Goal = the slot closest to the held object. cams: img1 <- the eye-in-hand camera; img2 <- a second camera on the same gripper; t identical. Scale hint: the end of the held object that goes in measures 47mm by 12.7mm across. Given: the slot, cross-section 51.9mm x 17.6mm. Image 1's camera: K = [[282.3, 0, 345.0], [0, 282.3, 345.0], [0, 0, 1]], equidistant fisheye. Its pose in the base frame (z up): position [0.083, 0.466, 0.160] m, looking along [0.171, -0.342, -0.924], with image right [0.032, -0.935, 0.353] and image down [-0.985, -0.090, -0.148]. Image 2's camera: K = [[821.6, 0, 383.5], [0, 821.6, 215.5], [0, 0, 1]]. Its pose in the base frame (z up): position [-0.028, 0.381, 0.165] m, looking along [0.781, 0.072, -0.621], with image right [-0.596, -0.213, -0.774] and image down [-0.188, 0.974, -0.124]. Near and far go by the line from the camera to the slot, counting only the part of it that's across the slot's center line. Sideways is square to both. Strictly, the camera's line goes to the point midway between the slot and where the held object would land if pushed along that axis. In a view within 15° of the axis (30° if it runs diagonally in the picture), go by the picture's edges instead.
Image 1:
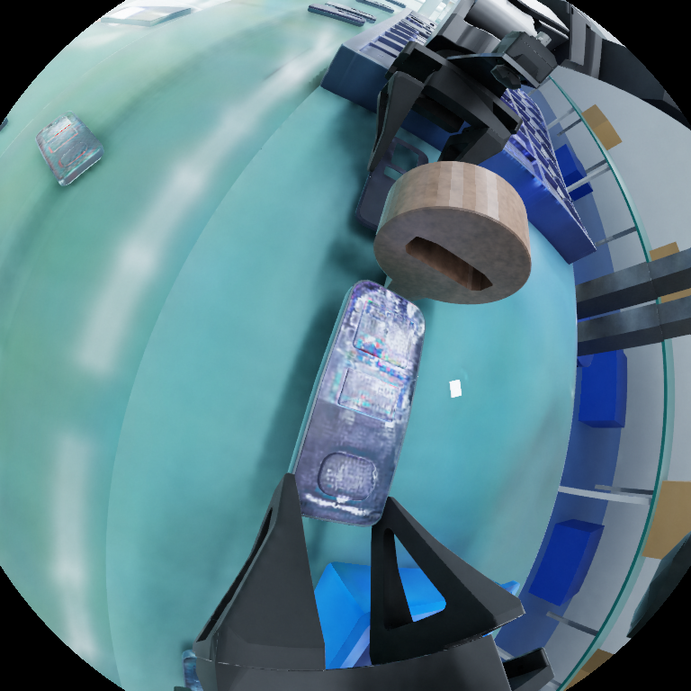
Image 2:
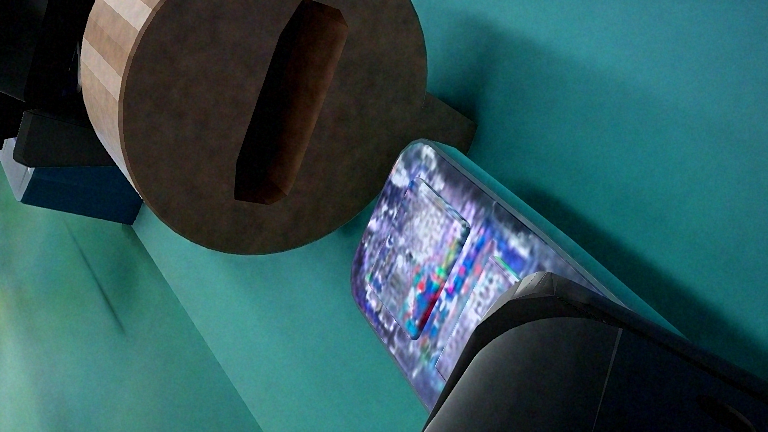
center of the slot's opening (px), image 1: [451, 266]
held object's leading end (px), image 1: [390, 295]
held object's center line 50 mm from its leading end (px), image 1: [369, 382]
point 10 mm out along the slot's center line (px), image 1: [449, 282]
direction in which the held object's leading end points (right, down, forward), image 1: [0.27, -0.89, 0.38]
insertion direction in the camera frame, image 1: [0.27, -0.93, 0.25]
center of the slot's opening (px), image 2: [289, 107]
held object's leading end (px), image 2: [387, 209]
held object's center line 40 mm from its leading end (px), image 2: [462, 292]
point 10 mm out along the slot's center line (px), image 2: [307, 121]
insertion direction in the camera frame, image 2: [-0.52, -0.43, 0.74]
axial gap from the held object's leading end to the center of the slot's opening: 15.3 mm
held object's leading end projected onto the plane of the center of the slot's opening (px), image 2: [358, 185]
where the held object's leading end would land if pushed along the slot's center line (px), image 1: [396, 272]
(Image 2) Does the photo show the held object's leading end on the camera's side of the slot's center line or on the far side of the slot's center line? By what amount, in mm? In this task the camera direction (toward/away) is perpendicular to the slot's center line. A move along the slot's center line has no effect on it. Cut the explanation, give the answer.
far side, 32.5 mm
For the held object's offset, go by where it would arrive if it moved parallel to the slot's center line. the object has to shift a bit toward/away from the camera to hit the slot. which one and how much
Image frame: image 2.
toward, 32.5 mm
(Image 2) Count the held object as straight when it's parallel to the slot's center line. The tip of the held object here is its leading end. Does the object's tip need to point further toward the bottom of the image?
Yes
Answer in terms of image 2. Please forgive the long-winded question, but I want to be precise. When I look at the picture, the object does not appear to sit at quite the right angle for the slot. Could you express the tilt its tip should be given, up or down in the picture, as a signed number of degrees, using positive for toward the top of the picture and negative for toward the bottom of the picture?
-5.2°
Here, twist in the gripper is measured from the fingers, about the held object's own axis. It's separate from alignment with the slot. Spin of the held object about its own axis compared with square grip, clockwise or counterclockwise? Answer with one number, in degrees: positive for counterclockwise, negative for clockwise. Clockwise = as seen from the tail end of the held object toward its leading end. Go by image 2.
0.1
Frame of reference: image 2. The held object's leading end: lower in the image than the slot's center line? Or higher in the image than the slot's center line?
lower
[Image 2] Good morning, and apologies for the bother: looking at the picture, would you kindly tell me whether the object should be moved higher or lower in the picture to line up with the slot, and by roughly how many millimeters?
Higher, by 4.8 mm
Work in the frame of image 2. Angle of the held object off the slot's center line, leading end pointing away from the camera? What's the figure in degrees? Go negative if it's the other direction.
5.4
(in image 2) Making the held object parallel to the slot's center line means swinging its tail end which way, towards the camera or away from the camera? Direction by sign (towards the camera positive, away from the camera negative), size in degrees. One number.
-5.4
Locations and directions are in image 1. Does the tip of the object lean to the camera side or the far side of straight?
It leans to the far side, by 7.4°.
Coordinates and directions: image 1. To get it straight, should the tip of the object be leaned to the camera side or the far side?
Lean it 7.4° to the camera side.
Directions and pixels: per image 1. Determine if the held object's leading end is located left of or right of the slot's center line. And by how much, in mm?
left, 28.4 mm
